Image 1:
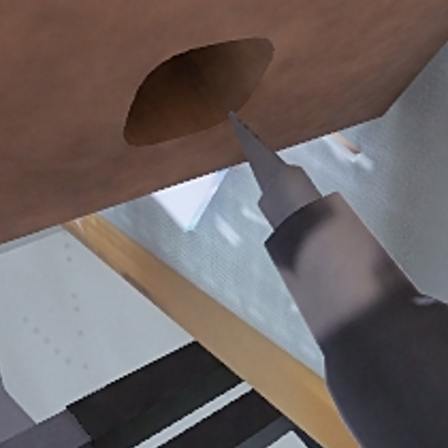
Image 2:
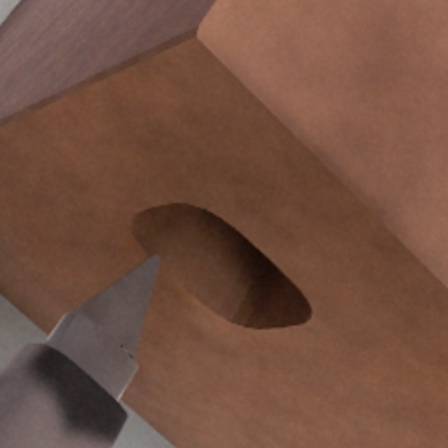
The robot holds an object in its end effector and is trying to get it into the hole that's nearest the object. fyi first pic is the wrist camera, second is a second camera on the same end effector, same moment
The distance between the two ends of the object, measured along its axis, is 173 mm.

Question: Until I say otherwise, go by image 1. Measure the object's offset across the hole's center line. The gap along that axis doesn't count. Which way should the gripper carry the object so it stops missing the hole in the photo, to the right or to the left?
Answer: It should carry it to the left.
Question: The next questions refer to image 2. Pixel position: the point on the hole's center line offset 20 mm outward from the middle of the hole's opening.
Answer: (119, 437)
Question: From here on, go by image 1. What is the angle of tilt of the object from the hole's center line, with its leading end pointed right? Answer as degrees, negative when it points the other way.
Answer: -0.6
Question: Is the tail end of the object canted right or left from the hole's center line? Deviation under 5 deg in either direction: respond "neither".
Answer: neither
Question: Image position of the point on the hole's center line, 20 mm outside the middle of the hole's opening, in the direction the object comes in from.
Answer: (294, 237)
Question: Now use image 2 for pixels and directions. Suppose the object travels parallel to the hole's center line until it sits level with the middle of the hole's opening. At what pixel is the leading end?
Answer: (163, 247)
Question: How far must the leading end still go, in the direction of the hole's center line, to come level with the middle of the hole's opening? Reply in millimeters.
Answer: 1.1 mm
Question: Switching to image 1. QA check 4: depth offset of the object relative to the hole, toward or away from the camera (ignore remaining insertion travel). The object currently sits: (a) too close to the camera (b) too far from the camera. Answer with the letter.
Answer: b
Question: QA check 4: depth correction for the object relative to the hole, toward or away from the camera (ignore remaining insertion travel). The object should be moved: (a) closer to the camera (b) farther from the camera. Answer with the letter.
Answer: a
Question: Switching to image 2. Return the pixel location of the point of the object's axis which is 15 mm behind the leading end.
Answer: (79, 373)
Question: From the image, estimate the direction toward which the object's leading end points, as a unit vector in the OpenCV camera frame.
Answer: [0.52, -0.68, 0.51]
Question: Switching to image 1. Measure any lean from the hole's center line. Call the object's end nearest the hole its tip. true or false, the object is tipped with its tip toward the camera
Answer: true
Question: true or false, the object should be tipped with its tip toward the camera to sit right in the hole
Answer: false
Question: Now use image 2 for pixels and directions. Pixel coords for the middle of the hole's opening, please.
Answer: (218, 268)
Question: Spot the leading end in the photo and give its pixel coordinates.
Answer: (157, 255)
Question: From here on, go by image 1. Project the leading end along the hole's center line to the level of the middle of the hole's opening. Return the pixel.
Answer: (224, 105)
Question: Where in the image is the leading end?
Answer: (229, 113)
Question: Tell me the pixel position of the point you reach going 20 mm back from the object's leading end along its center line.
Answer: (318, 245)
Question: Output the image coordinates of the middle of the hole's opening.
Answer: (200, 94)
